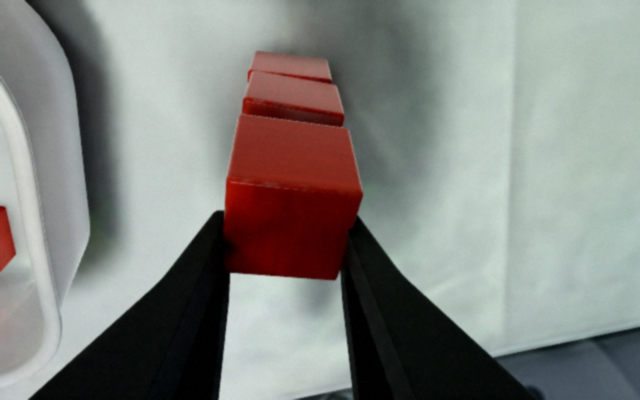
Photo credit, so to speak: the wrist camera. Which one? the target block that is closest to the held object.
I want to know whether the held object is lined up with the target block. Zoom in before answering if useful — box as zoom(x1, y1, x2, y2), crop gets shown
zoom(160, 40, 390, 270)
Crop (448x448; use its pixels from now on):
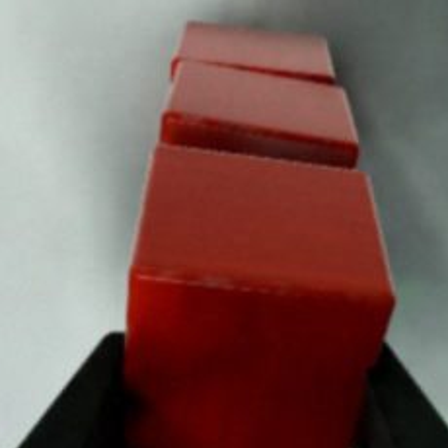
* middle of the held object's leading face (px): (248,244)
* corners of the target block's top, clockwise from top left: (161,111), (362,145), (323,312), (143,287)
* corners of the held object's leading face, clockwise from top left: (152,140), (369,169), (328,330), (140,311)
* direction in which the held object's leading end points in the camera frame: [-0.06, -0.63, 0.77]
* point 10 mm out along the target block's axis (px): (247,248)
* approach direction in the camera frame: [-0.05, -0.53, 0.84]
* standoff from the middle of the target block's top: 9.0 mm
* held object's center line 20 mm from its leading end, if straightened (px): (246,313)
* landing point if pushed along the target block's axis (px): (249,219)
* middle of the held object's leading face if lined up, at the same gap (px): (247,244)
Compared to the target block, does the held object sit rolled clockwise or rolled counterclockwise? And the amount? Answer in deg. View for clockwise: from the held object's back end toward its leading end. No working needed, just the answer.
1° counterclockwise
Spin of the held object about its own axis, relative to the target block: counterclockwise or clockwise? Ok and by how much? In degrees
1° counterclockwise
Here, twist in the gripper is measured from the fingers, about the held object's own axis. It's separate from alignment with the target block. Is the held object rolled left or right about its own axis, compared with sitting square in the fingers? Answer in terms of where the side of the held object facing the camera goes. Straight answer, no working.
right
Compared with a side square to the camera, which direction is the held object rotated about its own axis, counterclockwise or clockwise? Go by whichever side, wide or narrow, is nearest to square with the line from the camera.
clockwise
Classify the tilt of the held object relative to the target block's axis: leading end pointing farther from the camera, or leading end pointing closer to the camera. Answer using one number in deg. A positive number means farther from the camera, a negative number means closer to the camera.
-7
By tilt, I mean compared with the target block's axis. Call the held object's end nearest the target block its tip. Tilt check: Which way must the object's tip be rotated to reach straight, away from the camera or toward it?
The tip must be rotated 7° away from the camera.
